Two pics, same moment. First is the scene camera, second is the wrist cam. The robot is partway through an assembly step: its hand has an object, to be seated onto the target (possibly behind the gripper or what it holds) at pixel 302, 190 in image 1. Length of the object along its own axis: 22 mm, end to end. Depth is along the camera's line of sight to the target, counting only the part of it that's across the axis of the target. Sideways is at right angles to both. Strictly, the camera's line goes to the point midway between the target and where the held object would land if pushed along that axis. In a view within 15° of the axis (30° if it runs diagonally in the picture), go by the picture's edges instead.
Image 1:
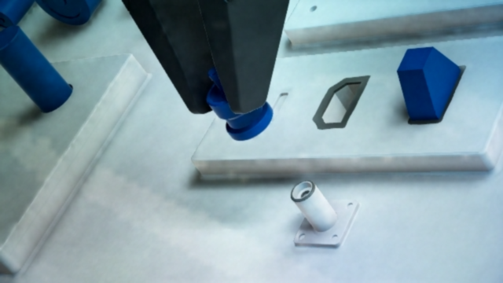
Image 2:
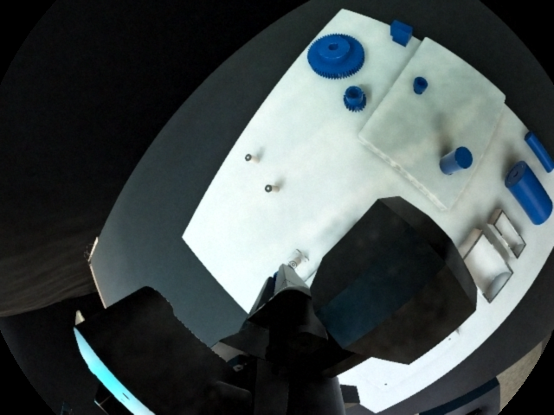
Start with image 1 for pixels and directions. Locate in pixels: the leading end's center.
x=252, y=123

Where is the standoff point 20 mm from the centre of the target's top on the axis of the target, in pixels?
x=269, y=145

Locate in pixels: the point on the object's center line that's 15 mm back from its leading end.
x=225, y=87

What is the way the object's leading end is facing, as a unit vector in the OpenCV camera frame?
[0.50, 0.67, 0.55]

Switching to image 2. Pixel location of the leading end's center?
x=287, y=273

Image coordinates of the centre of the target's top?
x=292, y=265

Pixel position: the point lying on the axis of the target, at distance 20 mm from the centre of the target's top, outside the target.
x=284, y=271

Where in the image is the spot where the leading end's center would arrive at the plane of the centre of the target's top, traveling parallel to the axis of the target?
x=297, y=264

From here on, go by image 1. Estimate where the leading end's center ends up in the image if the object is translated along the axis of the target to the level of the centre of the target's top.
x=295, y=181

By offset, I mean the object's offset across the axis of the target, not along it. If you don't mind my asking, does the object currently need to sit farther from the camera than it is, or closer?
closer

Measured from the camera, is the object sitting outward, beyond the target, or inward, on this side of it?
Outward

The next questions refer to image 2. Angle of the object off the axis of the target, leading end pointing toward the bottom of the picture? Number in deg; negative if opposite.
0

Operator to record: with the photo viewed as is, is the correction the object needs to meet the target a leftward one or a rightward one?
Leftward

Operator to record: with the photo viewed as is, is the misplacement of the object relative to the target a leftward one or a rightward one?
Rightward
